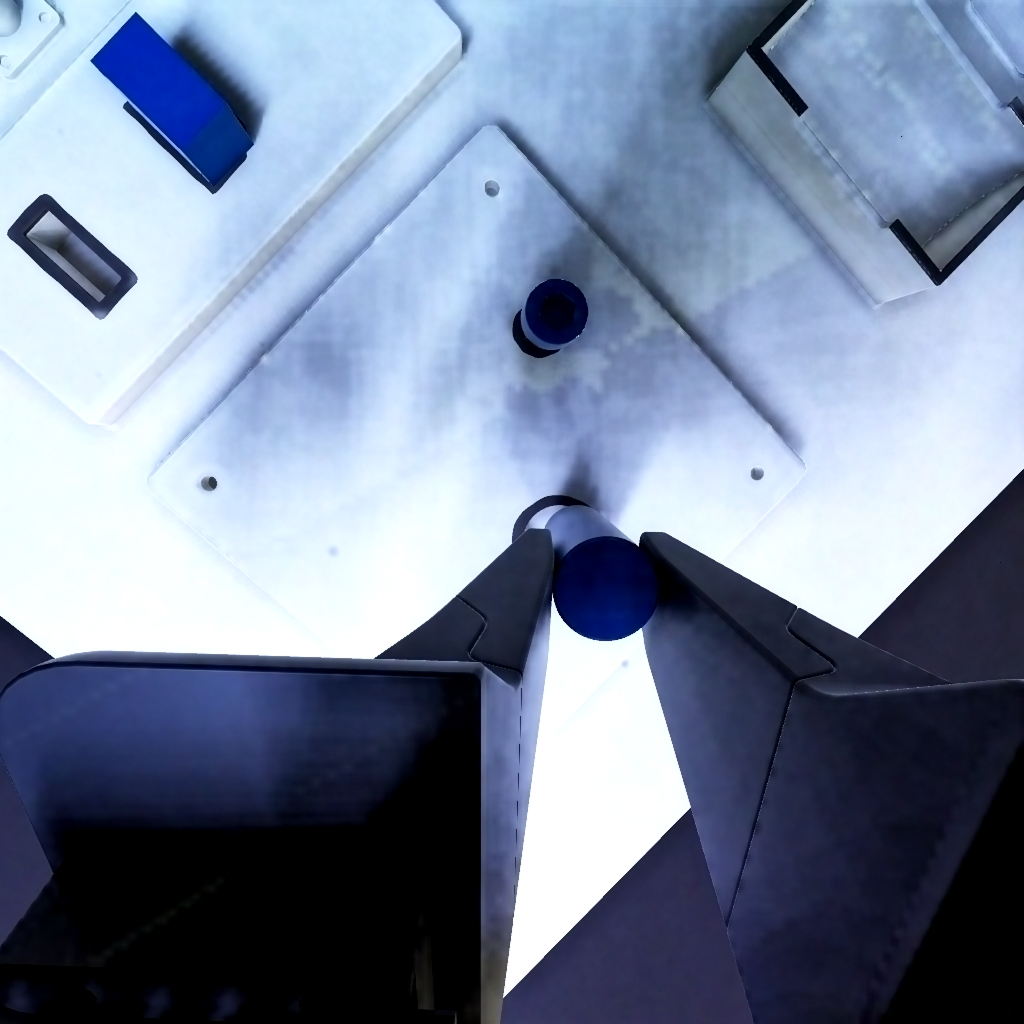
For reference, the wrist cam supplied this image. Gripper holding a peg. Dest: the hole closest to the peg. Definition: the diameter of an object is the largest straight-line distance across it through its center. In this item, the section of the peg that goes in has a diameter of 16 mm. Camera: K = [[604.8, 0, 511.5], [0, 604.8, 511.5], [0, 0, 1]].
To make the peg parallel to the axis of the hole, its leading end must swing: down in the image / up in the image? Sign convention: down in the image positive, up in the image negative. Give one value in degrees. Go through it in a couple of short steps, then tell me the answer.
Leading end at (576, 539)
30 mm back along its center line: (590, 564)
If it were straight, that would be at (611, 566)
The difference has a component of 2.5 px up in the image
At about 5.44 px/mm, that's 2.5 / 5.44 = 0.5 mm
Its tail end leans asin(0.5 / 30) = 1° that way, so its leading end points down in the image
=> -1
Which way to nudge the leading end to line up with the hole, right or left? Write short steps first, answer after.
Leading end at (576, 539), hole at (558, 541)
Gap along the axis ≈ 5.2 mm
Pushed straight in, it lands at (572, 536)
Its miss has a component of 13.6 px right
Scale that way ≈ 4.14 px/mm
Offset = 13.6 / 4.14 = 3.3 mm
=> left
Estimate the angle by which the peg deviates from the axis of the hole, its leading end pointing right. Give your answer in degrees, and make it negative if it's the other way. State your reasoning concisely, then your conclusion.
Leading end at (576, 539)
30 mm back along its center line: (590, 564)
If it were straight, that would be at (611, 566)
The difference has a component of 20.4 px left
At about 5.42 px/mm, that's 20.4 / 5.42 = 3.8 mm
Its tail end leans asin(3.8 / 30) = 7° that way, so its leading end points right
=> +7
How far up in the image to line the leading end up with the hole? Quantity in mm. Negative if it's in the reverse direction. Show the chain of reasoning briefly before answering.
Leading end at (576, 539), hole at (558, 541)
Gap along the axis ≈ 5.2 mm
Pushed straight in, it lands at (572, 536)
Its miss has a component of 4.7 px up in the image
Scale that way ≈ 4.15 px/mm
Offset = 4.7 / 4.15 = 1.1 mm
=> -1.1
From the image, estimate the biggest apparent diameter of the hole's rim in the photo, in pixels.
72 px
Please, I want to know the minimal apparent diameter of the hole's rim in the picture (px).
69 px
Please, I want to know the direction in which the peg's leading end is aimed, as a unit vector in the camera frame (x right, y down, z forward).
[0.02, -0.10, 0.99]
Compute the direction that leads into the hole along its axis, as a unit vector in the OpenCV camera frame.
[-0.10, -0.12, 0.99]
